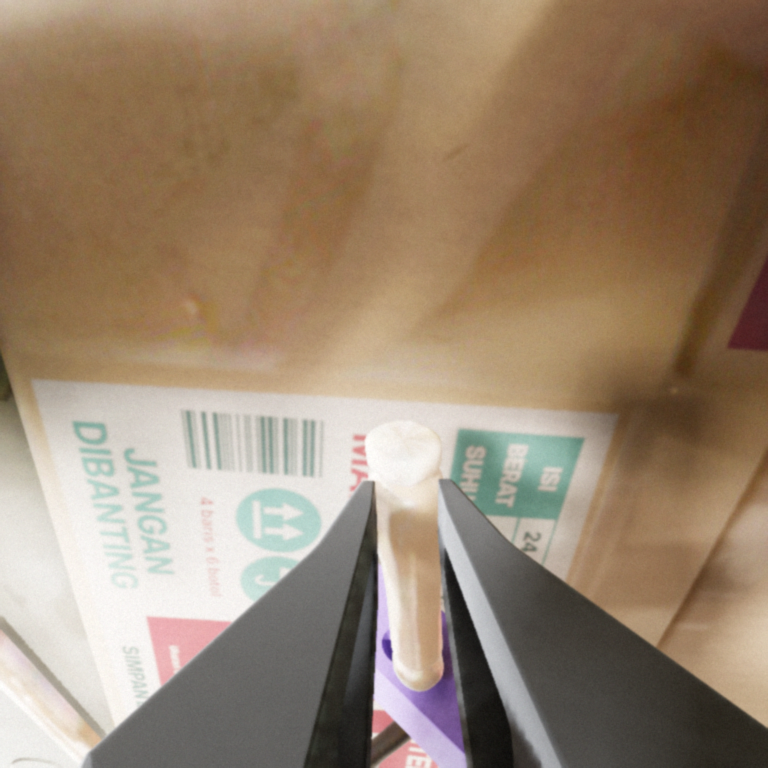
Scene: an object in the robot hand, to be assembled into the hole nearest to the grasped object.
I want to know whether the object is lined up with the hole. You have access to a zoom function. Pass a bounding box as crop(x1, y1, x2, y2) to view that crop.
crop(260, 450, 540, 730)
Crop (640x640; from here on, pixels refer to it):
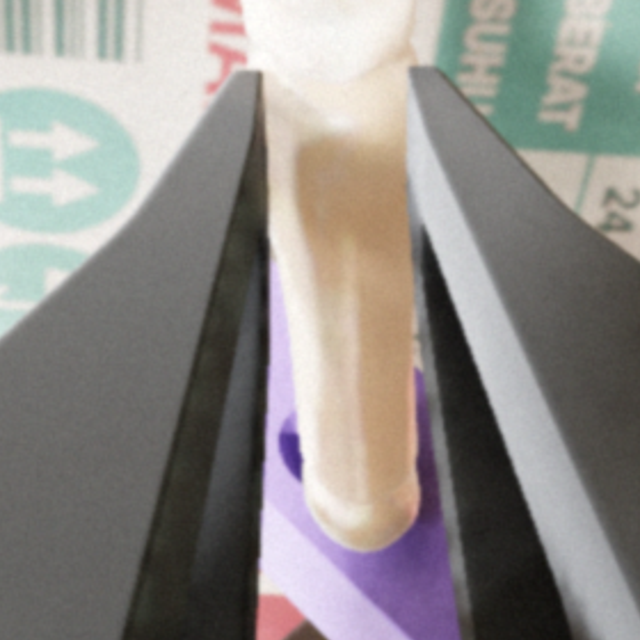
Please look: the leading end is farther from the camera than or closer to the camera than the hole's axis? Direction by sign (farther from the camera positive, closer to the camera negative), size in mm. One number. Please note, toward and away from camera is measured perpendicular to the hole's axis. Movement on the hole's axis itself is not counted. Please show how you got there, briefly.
Leading end at (361, 495), hole at (333, 439)
Gap along the axis ≈ 1.5 mm
Pushed straight in, it lands at (363, 502)
Its miss has a component of 69.4 px closer to the camera
Scale that way ≈ 6.98 px/mm
Offset = 69.4 / 6.98 = 9.9 mm
Final answer: -9.9
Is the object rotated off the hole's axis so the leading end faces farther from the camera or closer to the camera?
farther
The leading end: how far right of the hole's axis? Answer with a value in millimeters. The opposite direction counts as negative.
+1.4
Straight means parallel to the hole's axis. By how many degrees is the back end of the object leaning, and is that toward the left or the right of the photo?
8°, toward the right.
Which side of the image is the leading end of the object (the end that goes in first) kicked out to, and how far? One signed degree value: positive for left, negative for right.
8°
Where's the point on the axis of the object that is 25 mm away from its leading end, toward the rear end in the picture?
(352, 368)
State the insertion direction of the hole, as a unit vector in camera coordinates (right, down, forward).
[0.22, 0.86, 0.47]
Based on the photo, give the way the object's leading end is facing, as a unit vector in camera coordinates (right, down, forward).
[0.07, 0.87, 0.49]
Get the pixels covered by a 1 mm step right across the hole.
7.4
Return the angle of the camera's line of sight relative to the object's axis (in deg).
32
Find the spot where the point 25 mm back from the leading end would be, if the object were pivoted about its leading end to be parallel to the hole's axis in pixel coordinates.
(322, 370)
